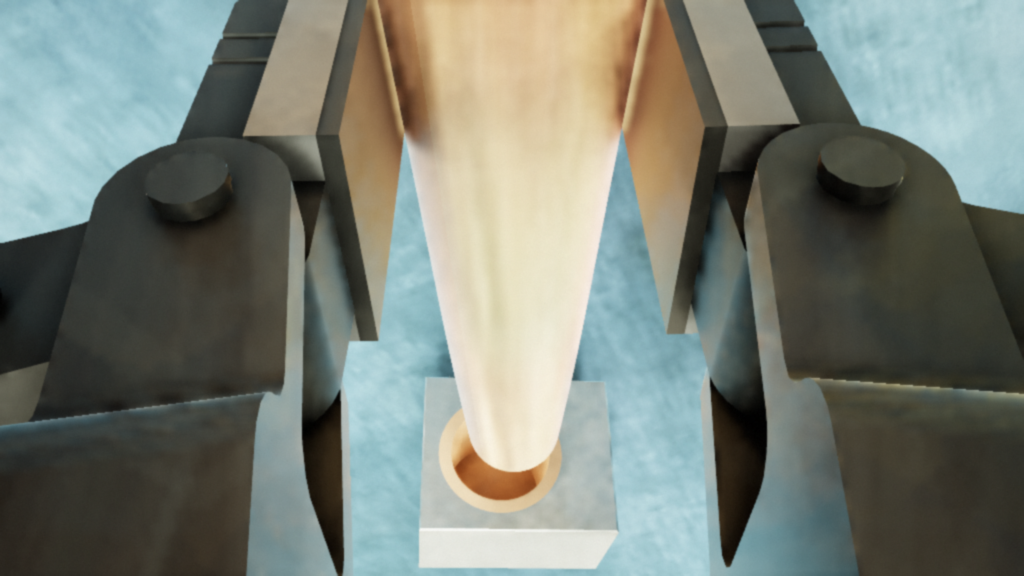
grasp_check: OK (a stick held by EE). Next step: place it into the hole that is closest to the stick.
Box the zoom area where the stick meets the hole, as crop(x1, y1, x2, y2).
crop(260, 206, 630, 576)
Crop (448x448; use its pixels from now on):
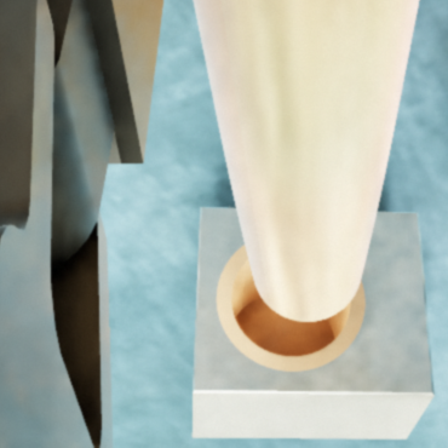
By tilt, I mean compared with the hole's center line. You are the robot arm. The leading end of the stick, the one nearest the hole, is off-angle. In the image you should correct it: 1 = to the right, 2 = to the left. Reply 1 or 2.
2
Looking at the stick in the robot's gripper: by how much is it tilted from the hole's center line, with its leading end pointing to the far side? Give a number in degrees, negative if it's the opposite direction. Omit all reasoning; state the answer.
9
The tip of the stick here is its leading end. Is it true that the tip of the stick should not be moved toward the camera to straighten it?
No
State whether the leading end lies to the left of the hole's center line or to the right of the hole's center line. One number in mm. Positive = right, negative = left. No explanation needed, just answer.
2
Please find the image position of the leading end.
(307, 268)
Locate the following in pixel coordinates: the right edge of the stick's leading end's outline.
(361, 279)
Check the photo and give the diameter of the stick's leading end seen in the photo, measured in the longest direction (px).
109 px
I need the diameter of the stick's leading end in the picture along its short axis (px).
106 px
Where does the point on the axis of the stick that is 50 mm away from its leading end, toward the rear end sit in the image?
(307, 189)
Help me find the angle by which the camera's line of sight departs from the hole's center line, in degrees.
23 degrees
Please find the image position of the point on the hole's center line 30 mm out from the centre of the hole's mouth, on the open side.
(303, 240)
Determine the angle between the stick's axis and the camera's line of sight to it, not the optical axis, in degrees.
15 degrees
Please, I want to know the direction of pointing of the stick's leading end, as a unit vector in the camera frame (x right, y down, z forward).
[0.00, 0.41, 0.91]
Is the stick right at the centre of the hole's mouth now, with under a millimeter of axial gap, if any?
No
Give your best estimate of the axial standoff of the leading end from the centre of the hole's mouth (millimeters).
15 mm
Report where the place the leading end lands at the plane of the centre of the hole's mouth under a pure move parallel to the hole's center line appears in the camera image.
(300, 296)
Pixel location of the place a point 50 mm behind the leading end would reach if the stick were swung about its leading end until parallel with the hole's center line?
(334, 150)
